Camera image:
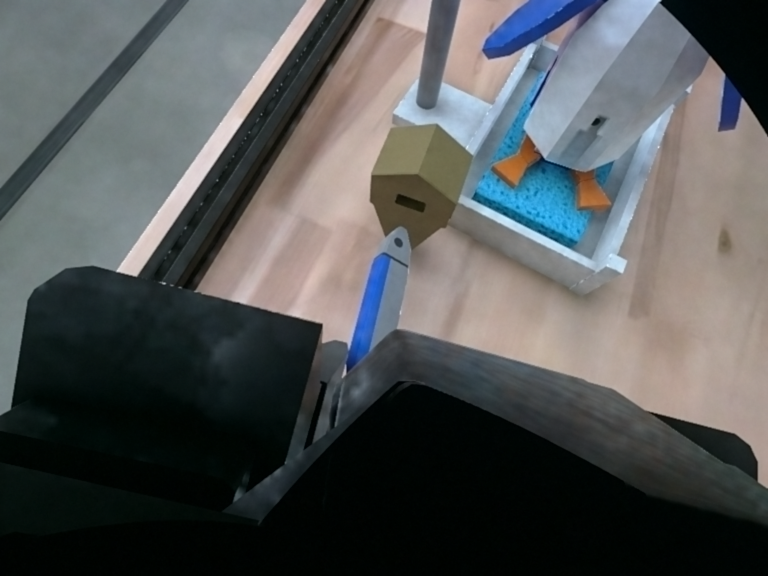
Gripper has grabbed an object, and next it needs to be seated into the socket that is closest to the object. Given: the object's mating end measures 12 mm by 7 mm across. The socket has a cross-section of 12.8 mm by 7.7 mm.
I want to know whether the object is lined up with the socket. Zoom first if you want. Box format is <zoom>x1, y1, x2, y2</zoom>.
<zoom>290, 130, 520, 360</zoom>
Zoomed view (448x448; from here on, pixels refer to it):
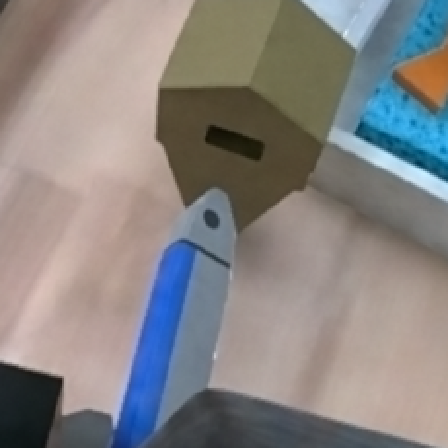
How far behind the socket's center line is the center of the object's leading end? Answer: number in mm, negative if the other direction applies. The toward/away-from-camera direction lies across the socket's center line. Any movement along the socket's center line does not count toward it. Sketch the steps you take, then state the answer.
Leading end at (212, 196), socket at (234, 142)
Gap along the axis ≈ 16.3 mm
Pushed straight in, it lands at (238, 128)
Its miss has a component of 15.2 px toward the viewer
Scale that way ≈ 2.68 px/mm
Offset = 15.2 / 2.68 = 5.7 mm
Answer: -5.7
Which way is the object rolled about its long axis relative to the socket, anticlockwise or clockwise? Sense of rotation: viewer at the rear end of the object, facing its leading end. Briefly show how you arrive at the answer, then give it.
Across its leading end, its midline runs from (203, 190) to (221, 202)
Matched to the socket, that would run from (201, 193) to (223, 199)
So it's rolled about 27° clockwise
Answer: Clockwise
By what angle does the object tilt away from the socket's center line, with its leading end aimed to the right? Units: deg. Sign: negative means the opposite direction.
-6
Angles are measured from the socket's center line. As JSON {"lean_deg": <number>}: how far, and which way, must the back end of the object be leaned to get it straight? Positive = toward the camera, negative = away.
{"lean_deg": -12}
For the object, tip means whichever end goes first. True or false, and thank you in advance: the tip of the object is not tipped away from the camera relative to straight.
False
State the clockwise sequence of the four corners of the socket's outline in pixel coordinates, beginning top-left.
(207, 122), (266, 143), (259, 162), (203, 142)
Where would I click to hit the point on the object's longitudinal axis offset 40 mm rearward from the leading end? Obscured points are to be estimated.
(169, 381)
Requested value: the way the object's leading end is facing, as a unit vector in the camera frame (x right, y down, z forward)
[0.20, -0.85, 0.50]
